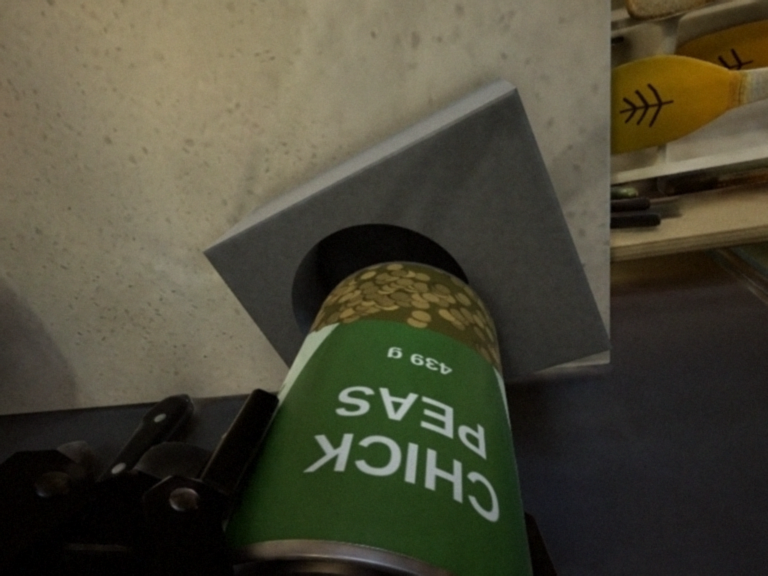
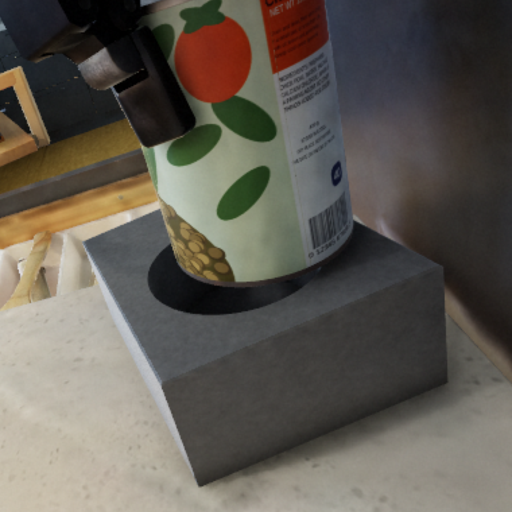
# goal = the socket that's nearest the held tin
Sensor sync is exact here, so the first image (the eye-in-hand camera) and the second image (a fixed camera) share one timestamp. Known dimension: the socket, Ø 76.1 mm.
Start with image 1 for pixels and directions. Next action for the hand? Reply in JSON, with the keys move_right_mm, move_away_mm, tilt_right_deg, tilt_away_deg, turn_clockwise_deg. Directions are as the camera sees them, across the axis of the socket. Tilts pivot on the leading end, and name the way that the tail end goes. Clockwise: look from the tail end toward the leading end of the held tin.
{"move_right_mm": -12.5, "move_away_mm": -10.5, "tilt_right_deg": 0, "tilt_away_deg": 0, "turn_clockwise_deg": 0}
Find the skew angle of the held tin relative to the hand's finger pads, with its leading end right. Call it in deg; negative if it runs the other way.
0.6
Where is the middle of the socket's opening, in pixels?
(380,310)
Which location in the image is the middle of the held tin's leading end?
(404,341)
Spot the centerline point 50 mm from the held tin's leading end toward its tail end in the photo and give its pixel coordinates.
(389,432)
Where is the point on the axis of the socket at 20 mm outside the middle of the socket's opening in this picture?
(373,338)
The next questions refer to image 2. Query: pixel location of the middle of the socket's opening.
(230,260)
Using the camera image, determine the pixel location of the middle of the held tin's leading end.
(258,237)
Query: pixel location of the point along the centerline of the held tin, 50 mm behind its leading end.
(236,134)
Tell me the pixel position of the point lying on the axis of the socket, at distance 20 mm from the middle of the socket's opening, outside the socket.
(221,221)
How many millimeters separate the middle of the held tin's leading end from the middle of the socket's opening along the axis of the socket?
2.9 mm
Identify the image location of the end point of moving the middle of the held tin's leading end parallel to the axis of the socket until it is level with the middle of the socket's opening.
(260,243)
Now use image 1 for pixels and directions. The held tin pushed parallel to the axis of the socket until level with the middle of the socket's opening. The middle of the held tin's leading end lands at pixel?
(405,337)
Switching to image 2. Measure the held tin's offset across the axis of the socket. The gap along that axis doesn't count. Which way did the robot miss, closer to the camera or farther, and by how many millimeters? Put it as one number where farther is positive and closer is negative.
+8.9 mm
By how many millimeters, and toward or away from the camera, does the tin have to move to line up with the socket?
8.9 mm toward the camera.
